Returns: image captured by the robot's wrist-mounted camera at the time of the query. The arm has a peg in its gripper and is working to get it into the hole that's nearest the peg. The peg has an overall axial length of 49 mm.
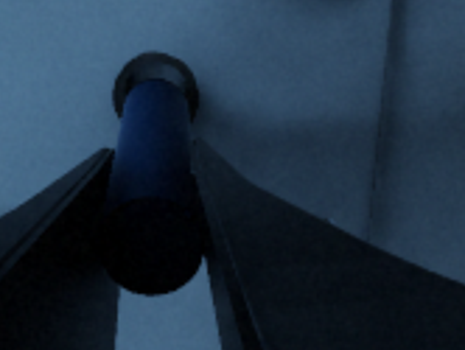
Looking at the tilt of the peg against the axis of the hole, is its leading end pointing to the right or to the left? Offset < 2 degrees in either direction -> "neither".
neither
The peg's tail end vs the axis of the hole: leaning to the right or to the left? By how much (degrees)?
1 degree right
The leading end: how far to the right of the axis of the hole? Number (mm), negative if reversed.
0
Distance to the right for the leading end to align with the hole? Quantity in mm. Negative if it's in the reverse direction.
0
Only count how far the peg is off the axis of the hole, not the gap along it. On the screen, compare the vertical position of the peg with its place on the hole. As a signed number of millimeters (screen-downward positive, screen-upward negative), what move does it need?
-2 mm
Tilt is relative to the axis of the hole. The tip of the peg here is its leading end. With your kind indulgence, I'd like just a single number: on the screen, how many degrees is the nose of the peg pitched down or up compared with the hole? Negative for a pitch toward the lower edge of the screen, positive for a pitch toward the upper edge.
+12°
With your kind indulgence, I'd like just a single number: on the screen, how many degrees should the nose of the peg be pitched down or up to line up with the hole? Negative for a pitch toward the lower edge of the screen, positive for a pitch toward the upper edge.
-12°
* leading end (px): (156, 108)
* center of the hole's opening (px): (156, 96)
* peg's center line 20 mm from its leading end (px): (154, 148)
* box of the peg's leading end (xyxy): [124, 77, 187, 138]
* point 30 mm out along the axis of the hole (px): (150, 126)
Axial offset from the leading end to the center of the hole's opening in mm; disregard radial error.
Can't tell exactly from nearly end-on: about 0 to 13 mm. A side view would settle it.
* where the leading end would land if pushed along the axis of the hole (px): (156, 106)
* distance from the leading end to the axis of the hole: 2 mm
